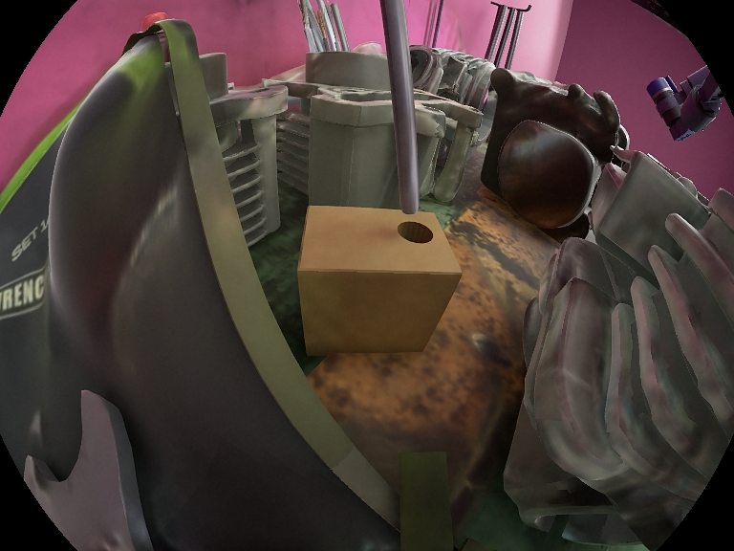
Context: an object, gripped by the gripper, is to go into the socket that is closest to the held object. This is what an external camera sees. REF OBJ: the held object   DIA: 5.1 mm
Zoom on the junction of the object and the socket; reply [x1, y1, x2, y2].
[330, 100, 480, 250]
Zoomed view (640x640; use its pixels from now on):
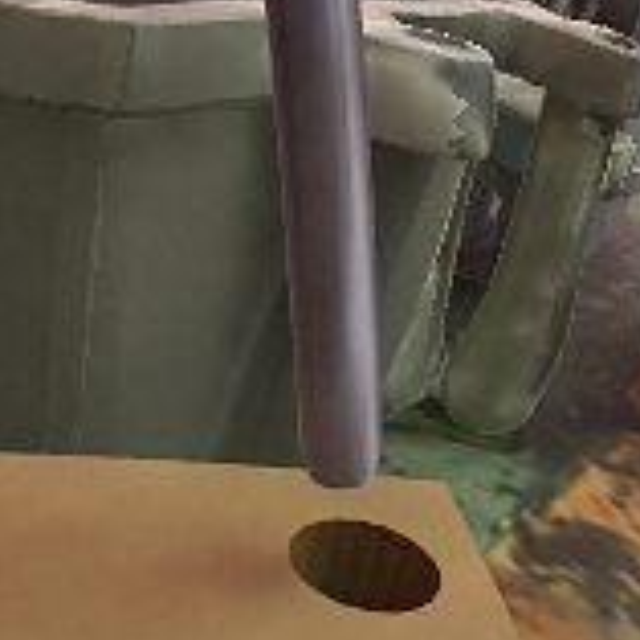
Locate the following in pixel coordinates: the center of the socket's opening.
(365, 563)
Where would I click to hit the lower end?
(342, 472)
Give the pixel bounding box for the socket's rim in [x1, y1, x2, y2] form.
[287, 518, 441, 613]
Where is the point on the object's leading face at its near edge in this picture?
(336, 492)
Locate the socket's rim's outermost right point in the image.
(442, 584)
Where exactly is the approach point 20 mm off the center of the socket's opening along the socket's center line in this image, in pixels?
(433, 300)
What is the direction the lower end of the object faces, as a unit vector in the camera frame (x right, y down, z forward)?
[0.12, 0.73, 0.67]
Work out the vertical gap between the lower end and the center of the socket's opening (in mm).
7.9 mm
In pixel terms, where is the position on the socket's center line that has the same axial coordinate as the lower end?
(391, 467)
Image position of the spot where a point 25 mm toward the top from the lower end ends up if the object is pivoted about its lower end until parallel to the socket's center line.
(427, 94)
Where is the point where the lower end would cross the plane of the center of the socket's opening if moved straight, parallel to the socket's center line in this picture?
(318, 570)
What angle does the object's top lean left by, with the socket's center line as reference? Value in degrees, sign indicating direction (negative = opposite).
+13.5
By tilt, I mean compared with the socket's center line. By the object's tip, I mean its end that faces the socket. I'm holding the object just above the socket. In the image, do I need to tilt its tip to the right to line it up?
No
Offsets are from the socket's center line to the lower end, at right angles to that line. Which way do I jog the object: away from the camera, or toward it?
away
